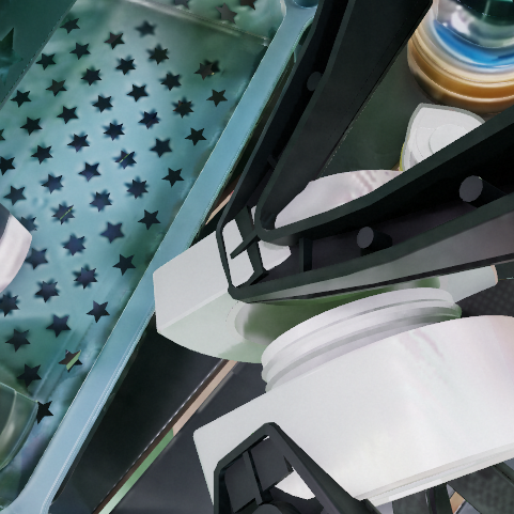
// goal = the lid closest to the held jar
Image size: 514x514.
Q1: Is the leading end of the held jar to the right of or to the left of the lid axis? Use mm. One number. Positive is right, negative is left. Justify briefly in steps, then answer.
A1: Leading end at (358, 332), lid at (339, 309)
Gap along the axis ≈ 5.3 mm
Pushed straight in, it lands at (351, 305)
Its miss has a component of 13.4 px right
Scale that way ≈ 5.5 px/mm
Offset = 13.4 / 5.5 = 2.4 mm
=> 2.4
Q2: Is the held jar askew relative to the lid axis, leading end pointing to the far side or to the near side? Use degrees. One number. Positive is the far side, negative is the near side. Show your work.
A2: Leading end at (358, 332)
20 mm back along its center line: (395, 440)
If it were straight, that would be at (383, 443)
The difference has a component of 1.0 px to the far side
At about 0.98 px/mm, that's 1.0 / 0.98 = 1.0 mm
Its back end leans asin(1.0 / 20) = 3° that way, so its leading end points to the near side
=> -3
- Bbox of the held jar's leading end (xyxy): [261, 287, 452, 370]
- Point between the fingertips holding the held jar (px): (352, 443)
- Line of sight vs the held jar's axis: 74 deg
